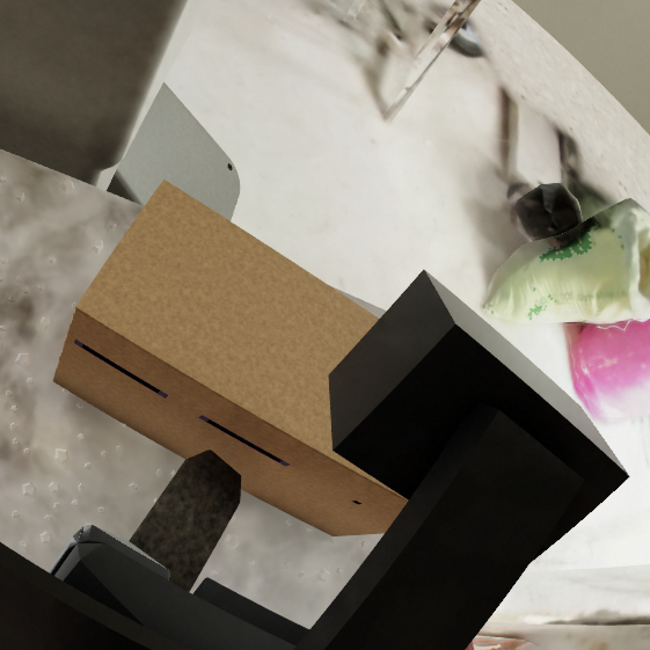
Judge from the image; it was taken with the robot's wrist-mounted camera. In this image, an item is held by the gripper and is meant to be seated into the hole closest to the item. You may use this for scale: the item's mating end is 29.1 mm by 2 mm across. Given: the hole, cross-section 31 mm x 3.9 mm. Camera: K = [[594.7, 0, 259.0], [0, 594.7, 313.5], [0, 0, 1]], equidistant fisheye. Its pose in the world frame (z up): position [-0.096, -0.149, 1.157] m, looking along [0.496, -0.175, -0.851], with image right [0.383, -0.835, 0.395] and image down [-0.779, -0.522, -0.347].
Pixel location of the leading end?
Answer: [225, 462]
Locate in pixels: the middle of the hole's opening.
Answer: [245, 441]
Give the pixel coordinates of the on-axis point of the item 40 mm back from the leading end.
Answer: [164, 559]
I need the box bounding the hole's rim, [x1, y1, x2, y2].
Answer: [206, 419, 283, 462]
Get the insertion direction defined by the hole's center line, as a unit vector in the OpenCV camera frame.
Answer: [0.38, -0.78, 0.50]
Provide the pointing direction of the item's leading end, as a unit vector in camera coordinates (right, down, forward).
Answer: [0.48, -0.73, 0.48]
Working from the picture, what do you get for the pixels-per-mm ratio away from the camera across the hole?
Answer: 0.9
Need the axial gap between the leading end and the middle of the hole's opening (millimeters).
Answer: 10.4 mm
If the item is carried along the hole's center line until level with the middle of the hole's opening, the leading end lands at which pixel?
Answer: [237, 437]
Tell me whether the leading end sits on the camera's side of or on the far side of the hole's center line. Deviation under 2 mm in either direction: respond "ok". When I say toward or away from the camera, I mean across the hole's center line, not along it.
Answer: ok
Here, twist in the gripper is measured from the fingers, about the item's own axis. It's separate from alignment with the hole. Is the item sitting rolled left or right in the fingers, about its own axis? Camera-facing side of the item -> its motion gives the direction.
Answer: right
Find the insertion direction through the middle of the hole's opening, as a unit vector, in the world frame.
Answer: [1.00, 0.00, 0.00]
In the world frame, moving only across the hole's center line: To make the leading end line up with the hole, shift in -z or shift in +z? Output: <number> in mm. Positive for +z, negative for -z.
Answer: 0.4
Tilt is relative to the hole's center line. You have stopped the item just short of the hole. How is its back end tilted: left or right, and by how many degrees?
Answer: Left, 6°
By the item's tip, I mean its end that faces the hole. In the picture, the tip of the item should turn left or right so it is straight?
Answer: left
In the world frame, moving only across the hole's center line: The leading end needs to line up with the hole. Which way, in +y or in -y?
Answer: -y
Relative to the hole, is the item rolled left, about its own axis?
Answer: no
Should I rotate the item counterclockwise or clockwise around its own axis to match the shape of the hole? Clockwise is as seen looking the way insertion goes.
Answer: counterclockwise
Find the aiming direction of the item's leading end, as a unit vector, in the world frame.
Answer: [0.99, -0.11, 0.03]
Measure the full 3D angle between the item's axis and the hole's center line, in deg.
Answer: 6°
